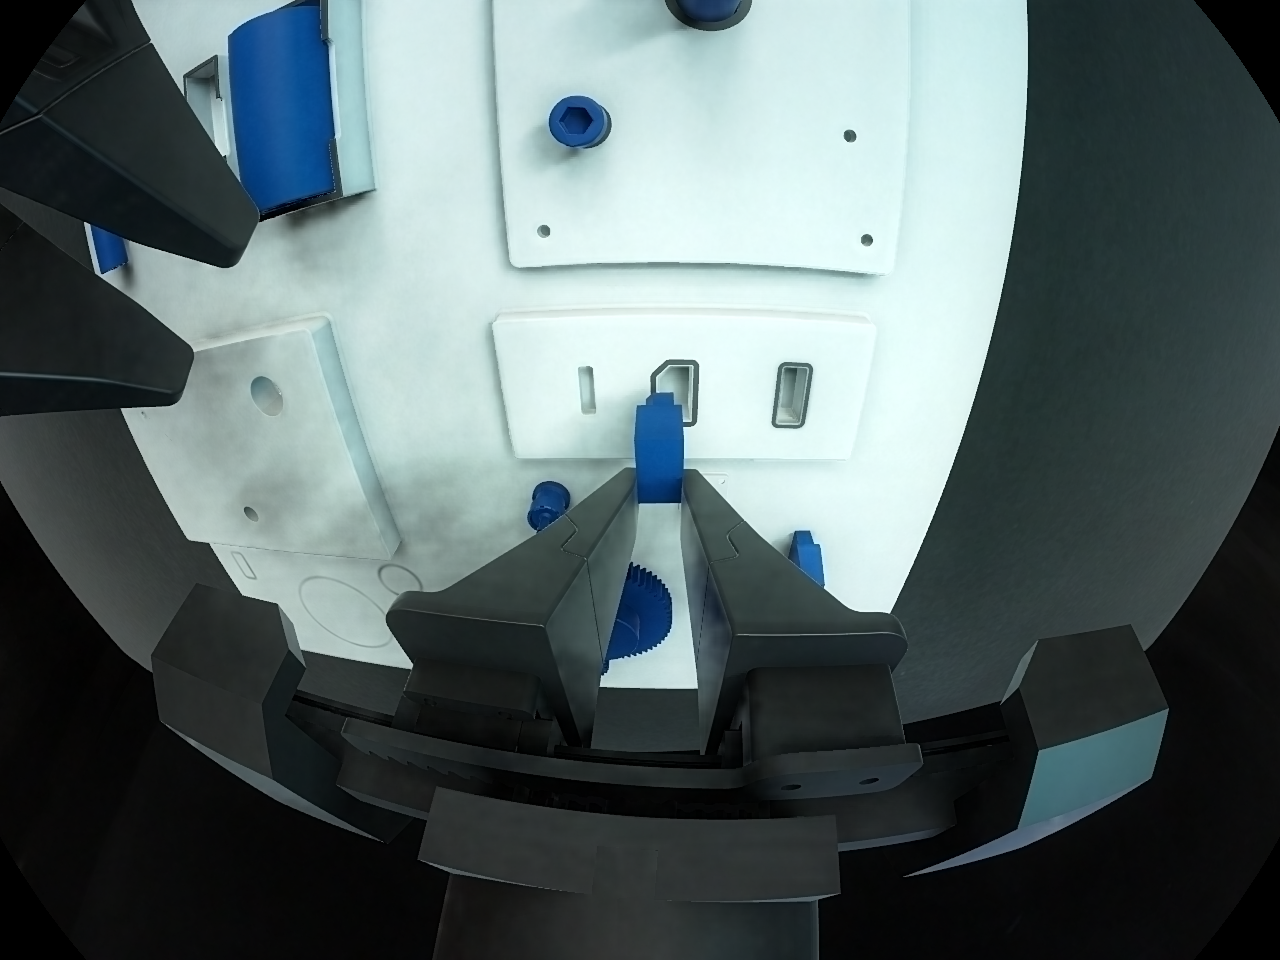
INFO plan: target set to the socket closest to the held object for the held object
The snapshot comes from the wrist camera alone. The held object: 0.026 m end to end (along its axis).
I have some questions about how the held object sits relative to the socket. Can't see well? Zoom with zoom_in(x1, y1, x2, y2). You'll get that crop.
zoom_in(560, 310, 750, 500)
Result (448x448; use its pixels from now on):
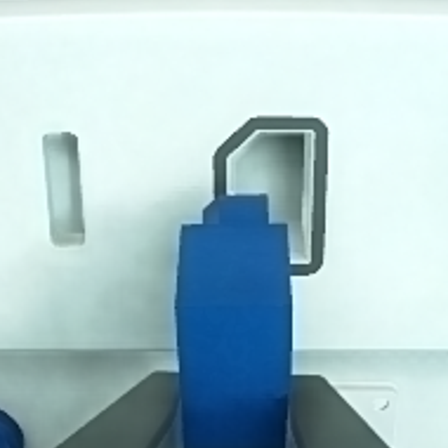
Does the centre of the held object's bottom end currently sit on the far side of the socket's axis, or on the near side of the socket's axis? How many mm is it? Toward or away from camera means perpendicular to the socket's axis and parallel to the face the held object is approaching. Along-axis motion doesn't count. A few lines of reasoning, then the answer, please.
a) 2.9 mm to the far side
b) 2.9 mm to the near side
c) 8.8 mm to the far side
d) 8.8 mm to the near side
Leading end at (236, 251), socket at (270, 199)
Gap along the axis ≈ 8.8 mm
Pushed straight in, it lands at (236, 219)
Its miss has a component of 19.7 px to the far side
Scale that way ≈ 6.79 px/mm
Offset = 19.7 / 6.79 = 2.9 mm
Answer: a
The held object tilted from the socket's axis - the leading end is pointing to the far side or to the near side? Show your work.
If it were straight, the held object would be seen about 29° from end-on
It's seen about 33° from end-on
Its back end leans 33 - 29 = 4° to the far side, so its leading end points to the near side
Answer: Near side
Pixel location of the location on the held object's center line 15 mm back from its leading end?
(235, 322)
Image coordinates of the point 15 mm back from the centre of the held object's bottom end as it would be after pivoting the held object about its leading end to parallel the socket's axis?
(235, 314)
